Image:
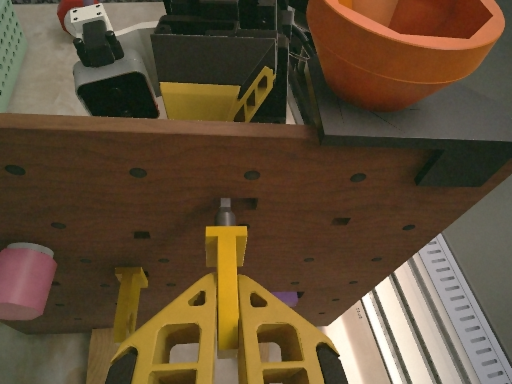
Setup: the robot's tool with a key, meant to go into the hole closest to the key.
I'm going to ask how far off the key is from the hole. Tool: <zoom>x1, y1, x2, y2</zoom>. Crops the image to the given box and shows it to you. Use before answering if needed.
<zoom>120, 160, 330, 370</zoom>
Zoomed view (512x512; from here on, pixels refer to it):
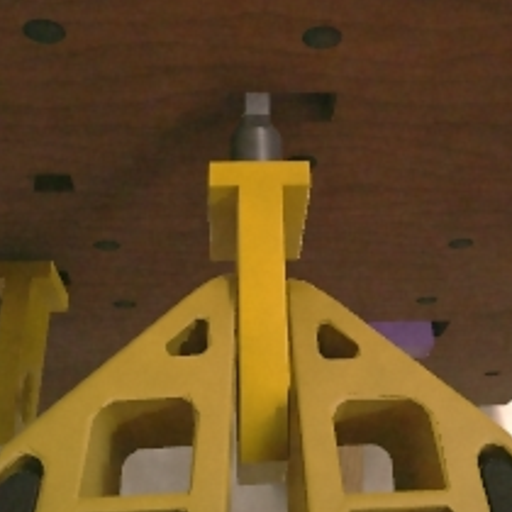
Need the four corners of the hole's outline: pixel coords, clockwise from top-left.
(227,91), (336,93), (331,120), (227,119)
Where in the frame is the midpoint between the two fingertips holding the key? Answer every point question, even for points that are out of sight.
(258,293)
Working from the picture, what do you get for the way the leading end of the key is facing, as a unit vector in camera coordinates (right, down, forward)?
[-0.07, -0.80, 0.60]
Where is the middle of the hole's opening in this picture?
(281,106)
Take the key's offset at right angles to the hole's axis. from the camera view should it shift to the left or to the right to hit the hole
to the right
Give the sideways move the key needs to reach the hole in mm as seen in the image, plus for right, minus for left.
+4.3 mm
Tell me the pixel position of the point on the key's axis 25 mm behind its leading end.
(258,265)
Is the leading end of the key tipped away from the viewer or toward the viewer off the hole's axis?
away
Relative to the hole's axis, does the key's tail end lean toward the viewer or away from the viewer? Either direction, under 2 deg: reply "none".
toward
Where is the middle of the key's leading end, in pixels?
(255,120)
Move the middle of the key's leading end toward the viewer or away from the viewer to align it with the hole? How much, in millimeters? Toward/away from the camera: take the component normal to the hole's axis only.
away, 3.3 mm
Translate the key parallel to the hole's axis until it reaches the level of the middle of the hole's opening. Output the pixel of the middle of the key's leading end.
(255,96)
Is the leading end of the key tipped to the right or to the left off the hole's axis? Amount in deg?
left, 1 deg
